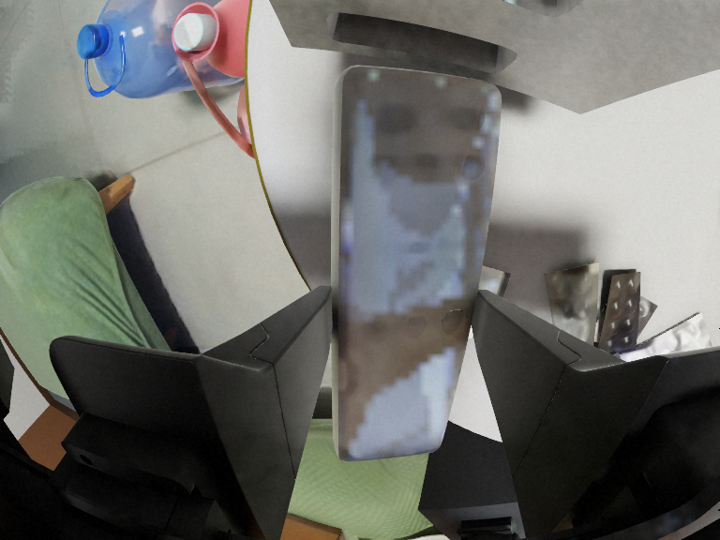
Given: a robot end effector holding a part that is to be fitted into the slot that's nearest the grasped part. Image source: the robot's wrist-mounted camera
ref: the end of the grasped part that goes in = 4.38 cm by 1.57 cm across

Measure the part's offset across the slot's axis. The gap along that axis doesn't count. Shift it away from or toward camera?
Toward
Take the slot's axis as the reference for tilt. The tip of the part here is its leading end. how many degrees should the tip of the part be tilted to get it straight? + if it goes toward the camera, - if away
-12.8°
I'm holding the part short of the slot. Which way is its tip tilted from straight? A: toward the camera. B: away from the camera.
A
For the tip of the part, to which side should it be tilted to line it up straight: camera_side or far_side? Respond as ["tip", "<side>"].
["tip", "far_side"]
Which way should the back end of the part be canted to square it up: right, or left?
It should be canted left.
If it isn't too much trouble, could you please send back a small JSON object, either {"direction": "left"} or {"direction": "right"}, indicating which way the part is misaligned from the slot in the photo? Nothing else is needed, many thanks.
{"direction": "right"}
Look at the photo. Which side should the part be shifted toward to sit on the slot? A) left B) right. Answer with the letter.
A
